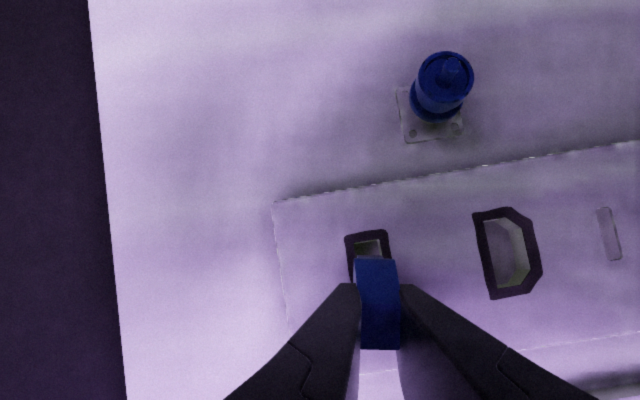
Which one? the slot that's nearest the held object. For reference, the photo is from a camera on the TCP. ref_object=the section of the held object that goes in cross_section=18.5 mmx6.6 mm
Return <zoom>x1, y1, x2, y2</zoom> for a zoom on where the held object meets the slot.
<zoom>270, 160, 470, 360</zoom>
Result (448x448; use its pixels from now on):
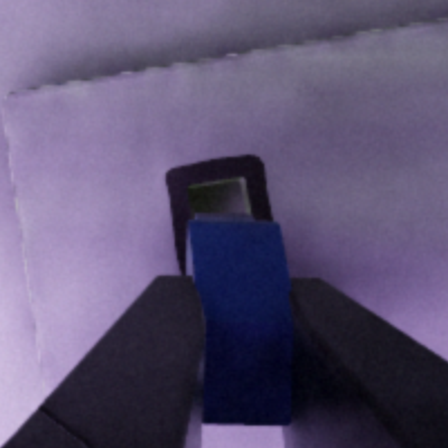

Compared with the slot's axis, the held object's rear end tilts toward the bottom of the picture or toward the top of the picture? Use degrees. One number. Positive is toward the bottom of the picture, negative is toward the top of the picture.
14

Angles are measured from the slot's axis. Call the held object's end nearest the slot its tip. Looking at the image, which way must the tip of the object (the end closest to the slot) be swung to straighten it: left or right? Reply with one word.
right

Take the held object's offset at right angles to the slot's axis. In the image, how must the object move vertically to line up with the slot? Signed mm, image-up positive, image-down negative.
+3.6 mm

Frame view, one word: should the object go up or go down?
up

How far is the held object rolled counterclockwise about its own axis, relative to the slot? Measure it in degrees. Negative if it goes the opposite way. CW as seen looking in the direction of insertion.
-11

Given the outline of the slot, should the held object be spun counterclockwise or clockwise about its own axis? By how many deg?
11° counterclockwise
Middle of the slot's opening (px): [229, 259]
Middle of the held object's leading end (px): [221, 291]
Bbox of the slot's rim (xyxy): [185, 175, 274, 345]
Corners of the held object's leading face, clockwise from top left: [195, 212], [252, 214], [248, 369], [191, 368]
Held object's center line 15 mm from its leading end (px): [235, 334]
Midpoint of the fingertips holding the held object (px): [223, 326]
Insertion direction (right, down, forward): [0.06, 0.13, 0.99]

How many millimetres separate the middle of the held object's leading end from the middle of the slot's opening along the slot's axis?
Unclear from nearly end-on: probably 0 to 9 mm. A side view would settle it.
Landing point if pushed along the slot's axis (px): [220, 289]
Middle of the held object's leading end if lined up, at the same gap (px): [231, 260]
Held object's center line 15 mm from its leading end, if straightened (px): [228, 299]
